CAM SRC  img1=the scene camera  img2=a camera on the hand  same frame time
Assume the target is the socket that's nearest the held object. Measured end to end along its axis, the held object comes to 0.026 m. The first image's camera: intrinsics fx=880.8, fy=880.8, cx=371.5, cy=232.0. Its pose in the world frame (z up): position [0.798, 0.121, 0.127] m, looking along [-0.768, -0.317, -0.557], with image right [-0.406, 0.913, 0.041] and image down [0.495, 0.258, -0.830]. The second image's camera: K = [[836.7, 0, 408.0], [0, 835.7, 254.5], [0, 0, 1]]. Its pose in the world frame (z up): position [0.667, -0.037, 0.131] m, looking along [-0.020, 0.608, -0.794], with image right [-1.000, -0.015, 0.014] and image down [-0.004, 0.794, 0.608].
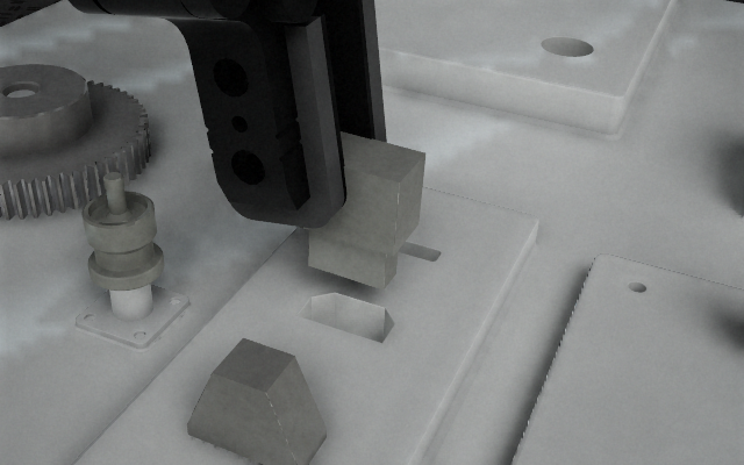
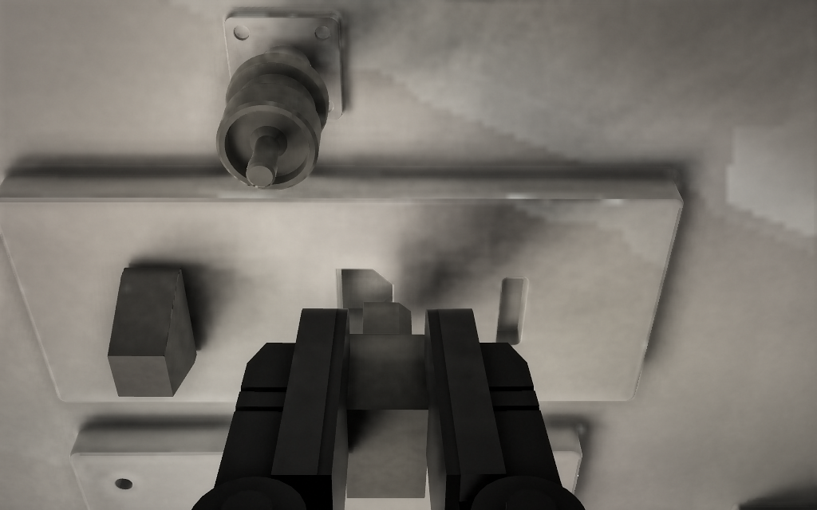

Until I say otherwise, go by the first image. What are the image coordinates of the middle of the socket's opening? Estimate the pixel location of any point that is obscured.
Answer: (349, 313)
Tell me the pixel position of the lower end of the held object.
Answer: (354, 266)
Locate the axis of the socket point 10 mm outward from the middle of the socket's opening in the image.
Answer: (350, 273)
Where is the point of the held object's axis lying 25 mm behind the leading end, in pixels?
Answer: (360, 156)
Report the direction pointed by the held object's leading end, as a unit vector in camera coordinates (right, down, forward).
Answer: [-0.06, 0.83, 0.55]
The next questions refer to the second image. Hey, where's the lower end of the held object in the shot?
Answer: (386, 337)
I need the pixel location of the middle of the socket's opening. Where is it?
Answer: (365, 309)
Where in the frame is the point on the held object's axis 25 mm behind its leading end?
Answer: (386, 452)
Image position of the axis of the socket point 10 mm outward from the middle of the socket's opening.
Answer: (364, 346)
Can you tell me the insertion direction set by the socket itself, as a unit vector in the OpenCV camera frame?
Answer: [-0.01, -0.61, 0.79]
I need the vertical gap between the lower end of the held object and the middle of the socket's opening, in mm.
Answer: 9 mm
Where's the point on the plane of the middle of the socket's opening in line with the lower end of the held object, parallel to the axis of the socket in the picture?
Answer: (386, 304)
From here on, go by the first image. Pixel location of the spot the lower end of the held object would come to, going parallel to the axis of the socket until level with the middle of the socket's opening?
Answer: (353, 301)
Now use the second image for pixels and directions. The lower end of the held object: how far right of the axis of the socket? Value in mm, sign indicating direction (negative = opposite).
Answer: 4
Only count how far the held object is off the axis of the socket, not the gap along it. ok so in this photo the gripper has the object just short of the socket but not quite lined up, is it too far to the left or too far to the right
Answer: too far to the right
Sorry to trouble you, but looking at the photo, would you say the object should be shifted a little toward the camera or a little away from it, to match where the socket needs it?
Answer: away
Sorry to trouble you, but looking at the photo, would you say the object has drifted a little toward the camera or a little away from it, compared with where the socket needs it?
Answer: toward
